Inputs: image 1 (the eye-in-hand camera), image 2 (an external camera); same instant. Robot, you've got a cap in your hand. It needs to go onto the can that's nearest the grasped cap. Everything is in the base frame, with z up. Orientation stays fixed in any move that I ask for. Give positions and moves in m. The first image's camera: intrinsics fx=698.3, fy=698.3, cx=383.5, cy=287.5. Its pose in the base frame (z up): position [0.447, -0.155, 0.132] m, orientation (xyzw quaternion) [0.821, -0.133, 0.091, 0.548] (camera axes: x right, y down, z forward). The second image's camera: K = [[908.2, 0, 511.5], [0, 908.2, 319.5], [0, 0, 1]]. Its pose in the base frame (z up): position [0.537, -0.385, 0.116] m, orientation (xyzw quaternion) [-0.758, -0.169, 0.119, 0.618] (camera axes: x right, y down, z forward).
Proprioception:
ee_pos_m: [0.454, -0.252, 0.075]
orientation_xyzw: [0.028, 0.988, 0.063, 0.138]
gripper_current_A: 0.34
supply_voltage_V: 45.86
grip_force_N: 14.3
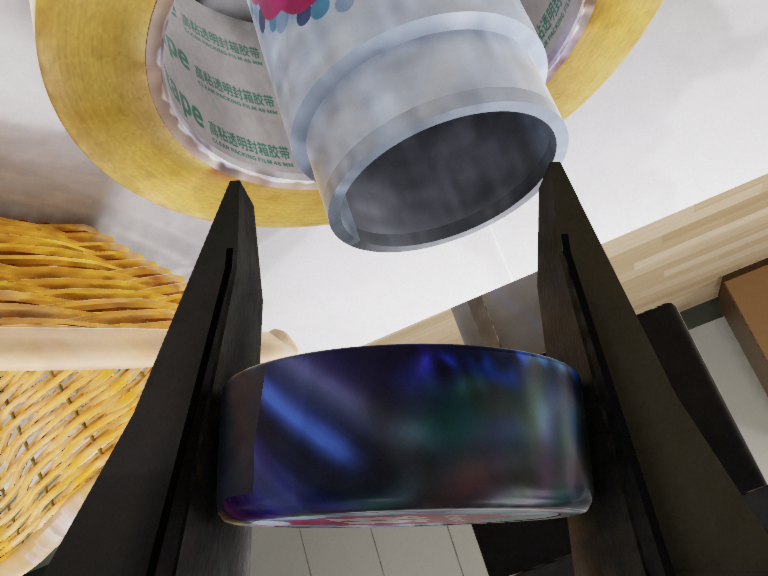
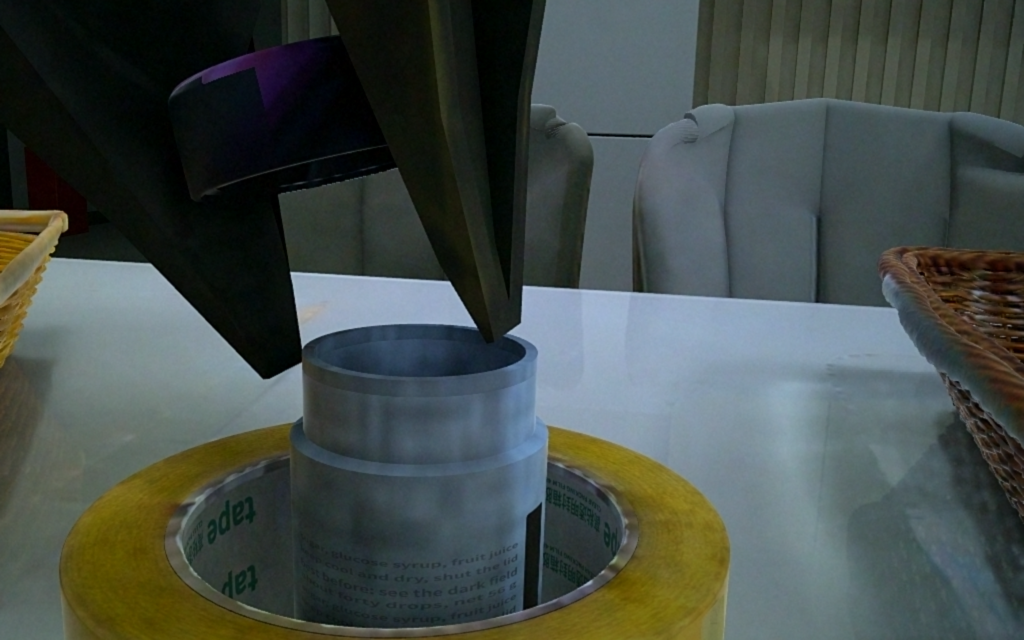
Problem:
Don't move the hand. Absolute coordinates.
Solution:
[0.454, -0.252, 0.075]

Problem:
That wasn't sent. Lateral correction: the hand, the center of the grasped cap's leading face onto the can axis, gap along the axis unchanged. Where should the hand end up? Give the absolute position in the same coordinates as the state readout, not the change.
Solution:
[0.471, -0.253, 0.075]
